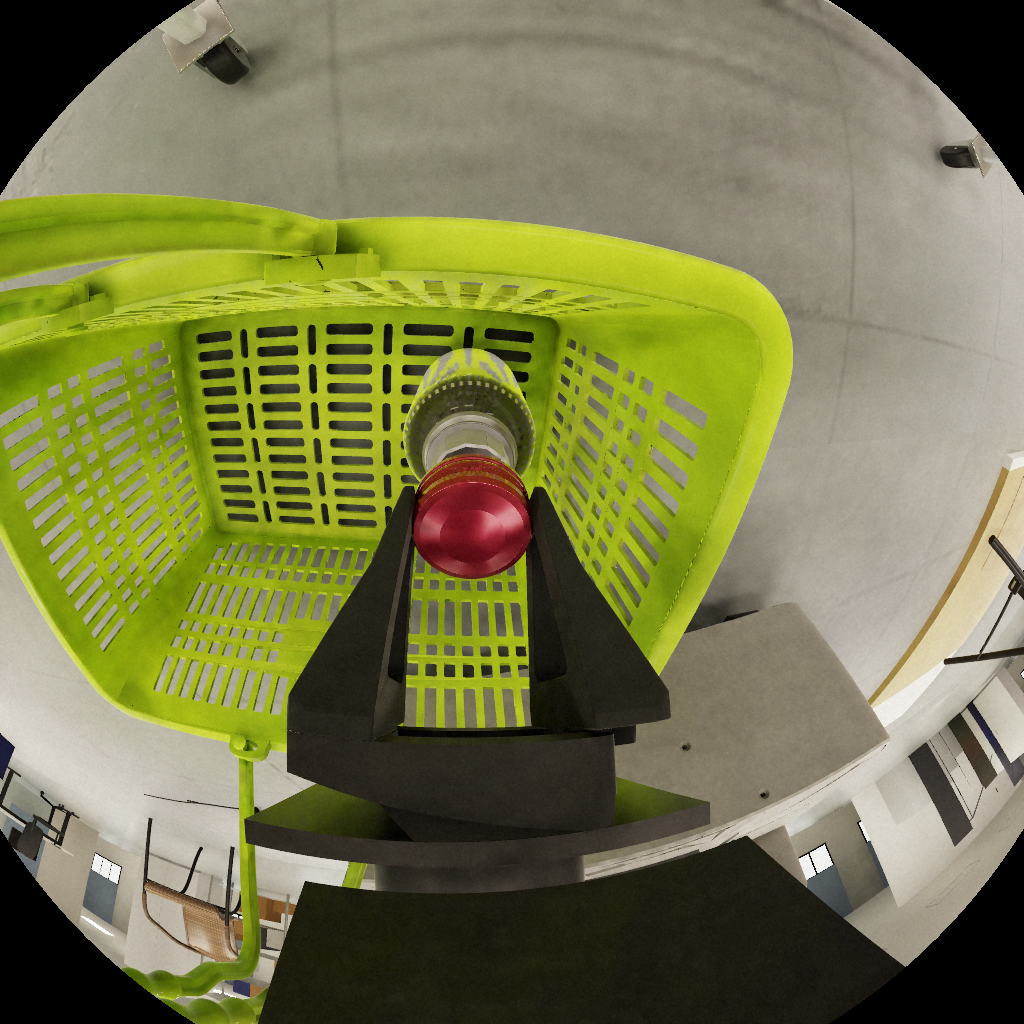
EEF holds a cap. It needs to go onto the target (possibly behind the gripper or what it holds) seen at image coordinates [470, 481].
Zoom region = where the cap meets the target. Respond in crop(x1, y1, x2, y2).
crop(330, 360, 560, 590)
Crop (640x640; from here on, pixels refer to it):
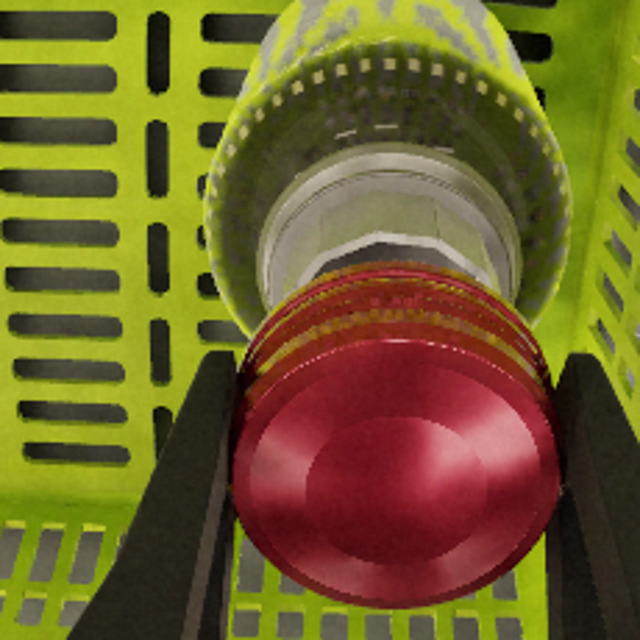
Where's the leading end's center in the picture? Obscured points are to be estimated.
[392, 398]
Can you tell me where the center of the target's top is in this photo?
[391, 338]
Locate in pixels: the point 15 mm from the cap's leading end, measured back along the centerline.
[395, 467]
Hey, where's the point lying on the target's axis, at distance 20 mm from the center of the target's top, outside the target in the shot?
[394, 411]
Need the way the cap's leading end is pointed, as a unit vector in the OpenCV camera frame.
[-0.11, -0.54, 0.84]
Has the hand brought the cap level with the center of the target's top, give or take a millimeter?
No
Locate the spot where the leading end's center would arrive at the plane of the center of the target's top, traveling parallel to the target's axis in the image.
[389, 310]
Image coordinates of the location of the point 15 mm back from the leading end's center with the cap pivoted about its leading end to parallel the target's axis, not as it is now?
[395, 467]
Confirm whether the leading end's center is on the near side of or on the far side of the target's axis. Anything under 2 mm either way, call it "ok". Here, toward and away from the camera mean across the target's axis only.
Near side
